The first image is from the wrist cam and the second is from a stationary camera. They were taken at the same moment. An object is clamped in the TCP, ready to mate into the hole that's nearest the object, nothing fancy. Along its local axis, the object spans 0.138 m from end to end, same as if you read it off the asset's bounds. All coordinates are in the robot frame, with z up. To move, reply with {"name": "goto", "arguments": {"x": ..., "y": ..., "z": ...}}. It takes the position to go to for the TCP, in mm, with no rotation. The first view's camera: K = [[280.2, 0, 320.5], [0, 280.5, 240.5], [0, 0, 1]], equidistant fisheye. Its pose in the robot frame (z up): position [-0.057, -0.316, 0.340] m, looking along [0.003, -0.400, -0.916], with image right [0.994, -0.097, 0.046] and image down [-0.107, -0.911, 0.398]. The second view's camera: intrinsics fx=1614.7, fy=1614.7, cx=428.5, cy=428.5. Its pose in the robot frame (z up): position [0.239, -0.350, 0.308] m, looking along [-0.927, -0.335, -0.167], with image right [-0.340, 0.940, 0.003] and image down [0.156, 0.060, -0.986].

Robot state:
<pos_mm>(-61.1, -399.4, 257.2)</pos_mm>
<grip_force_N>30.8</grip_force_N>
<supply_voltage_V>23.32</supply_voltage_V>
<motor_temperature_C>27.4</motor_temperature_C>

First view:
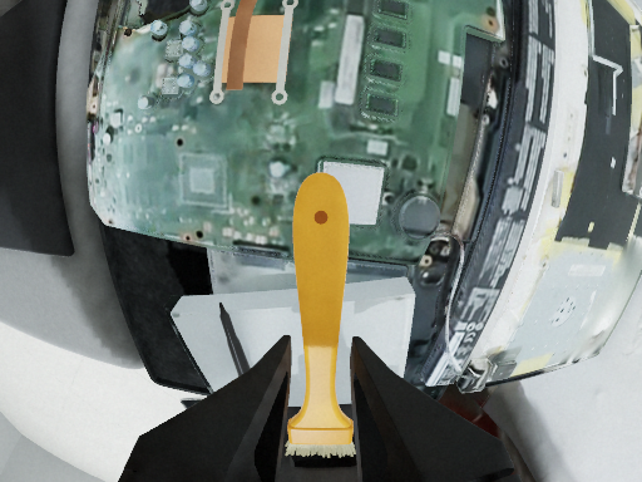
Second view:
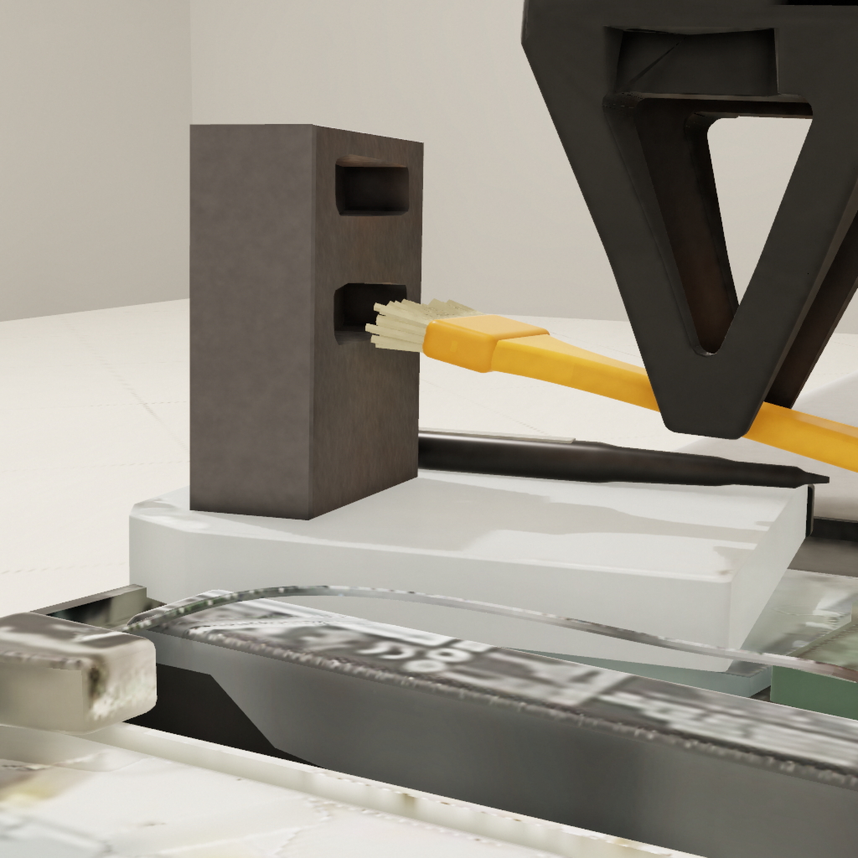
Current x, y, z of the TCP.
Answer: (-61.1, -399.4, 257.2)

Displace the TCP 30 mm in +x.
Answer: {"name": "goto", "arguments": {"x": -31.1, "y": -399.4, "z": 257.2}}

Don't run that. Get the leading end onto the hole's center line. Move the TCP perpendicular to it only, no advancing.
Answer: {"name": "goto", "arguments": {"x": -58.9, "y": -399.4, "z": 258.8}}
